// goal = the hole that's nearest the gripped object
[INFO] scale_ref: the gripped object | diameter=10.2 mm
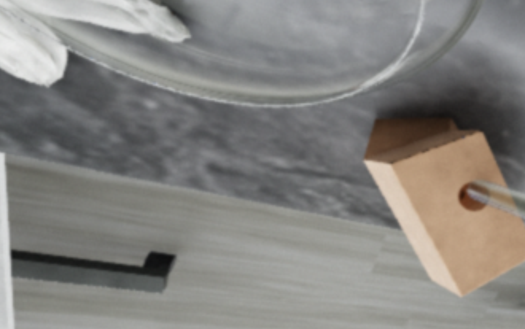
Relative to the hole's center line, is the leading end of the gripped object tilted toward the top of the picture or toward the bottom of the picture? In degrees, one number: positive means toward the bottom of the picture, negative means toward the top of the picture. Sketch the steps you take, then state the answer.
Leading end at (478, 189)
30 mm back along its center line: (505, 198)
If it were straight, that would be at (507, 195)
The difference has a component of 4.0 px toward the bottom of the picture
At about 2.34 px/mm, that's 4.0 / 2.34 = 1.7 mm
Its back end leans asin(1.7 / 30) = 3° that way, so its leading end points toward the top of the picture
So: -3

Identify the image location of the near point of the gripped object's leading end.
(467, 187)

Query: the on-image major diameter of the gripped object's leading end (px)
23

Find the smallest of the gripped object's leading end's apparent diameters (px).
21

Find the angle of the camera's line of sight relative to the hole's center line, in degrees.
21

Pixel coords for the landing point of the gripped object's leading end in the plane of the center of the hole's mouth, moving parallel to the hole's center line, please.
(477, 189)
